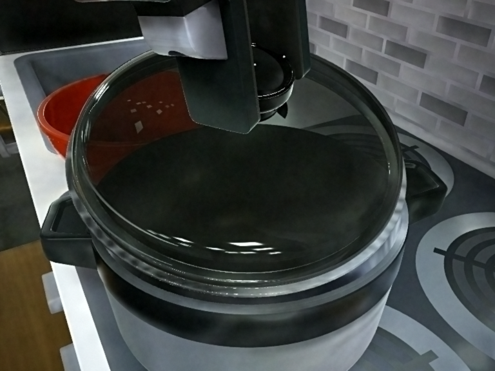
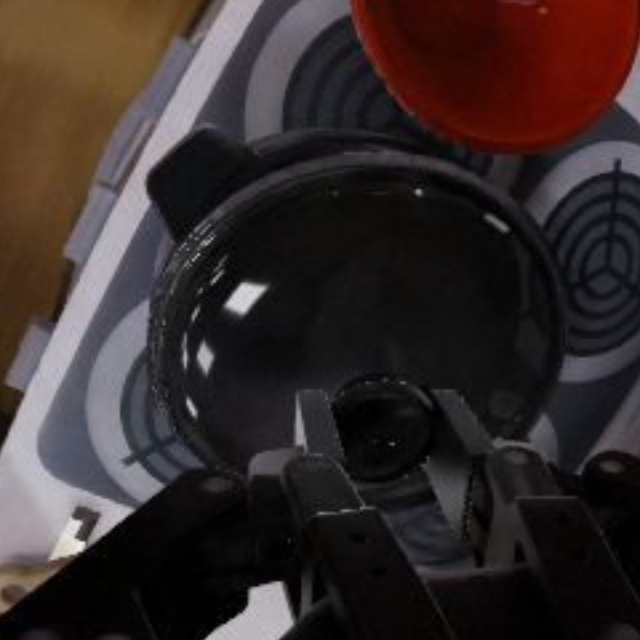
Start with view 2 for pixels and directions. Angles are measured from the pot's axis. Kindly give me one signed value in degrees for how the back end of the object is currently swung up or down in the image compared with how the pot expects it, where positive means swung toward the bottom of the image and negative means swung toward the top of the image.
+12.0°

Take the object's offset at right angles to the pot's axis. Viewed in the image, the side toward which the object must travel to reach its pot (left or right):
Right

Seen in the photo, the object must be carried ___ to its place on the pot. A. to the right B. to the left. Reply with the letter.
A

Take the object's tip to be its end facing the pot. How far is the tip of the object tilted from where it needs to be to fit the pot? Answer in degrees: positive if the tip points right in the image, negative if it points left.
+10.3°

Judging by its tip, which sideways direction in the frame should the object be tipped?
Left

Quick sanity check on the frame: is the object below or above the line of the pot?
Above

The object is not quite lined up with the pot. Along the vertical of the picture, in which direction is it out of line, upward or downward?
Upward

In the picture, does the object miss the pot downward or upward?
It misses upward in the picture.
